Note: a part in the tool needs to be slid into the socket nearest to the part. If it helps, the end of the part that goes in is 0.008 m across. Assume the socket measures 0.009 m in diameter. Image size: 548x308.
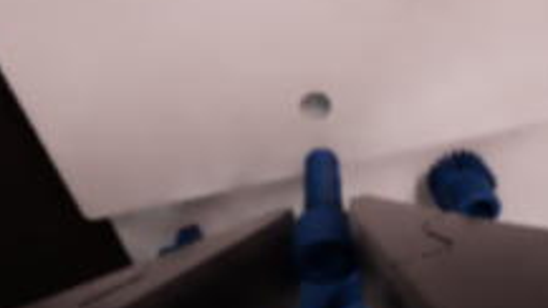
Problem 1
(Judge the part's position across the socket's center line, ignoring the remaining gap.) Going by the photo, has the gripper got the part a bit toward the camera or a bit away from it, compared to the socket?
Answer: A bit away from the camera, 1.8 mm.

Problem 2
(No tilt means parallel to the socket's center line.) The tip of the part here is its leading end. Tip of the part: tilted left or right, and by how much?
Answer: Right by 4°

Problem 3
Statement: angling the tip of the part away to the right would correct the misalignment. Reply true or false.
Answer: false

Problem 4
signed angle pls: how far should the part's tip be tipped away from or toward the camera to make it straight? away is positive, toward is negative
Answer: +4°
